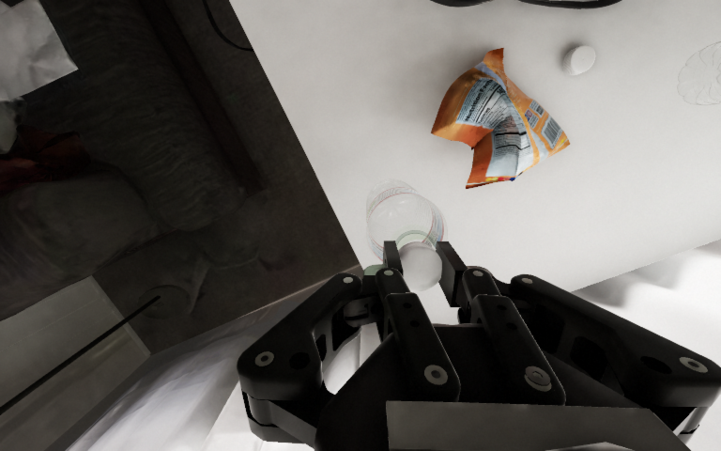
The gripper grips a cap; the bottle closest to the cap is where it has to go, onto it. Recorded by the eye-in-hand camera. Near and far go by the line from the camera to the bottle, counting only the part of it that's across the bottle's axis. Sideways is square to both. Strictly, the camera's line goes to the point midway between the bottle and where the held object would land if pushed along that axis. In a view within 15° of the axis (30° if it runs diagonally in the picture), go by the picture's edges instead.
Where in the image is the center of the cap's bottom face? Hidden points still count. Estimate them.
(415, 263)

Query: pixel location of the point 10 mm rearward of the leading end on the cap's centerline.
(419, 269)

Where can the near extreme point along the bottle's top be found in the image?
(406, 232)

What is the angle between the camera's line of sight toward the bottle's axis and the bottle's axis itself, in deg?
23°

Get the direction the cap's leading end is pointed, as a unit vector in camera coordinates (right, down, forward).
[0.01, -0.18, 0.98]

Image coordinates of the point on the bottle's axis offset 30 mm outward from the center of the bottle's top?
(423, 271)

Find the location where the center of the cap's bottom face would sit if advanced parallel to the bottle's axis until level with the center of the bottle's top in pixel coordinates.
(412, 255)

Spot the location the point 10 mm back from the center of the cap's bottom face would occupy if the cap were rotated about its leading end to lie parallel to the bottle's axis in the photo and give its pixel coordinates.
(419, 270)

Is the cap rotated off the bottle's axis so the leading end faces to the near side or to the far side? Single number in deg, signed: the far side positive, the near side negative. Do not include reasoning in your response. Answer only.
4

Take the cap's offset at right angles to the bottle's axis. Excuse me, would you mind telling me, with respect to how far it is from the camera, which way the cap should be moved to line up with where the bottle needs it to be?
Nearer the camera

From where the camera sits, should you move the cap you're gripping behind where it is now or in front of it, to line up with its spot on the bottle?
In front
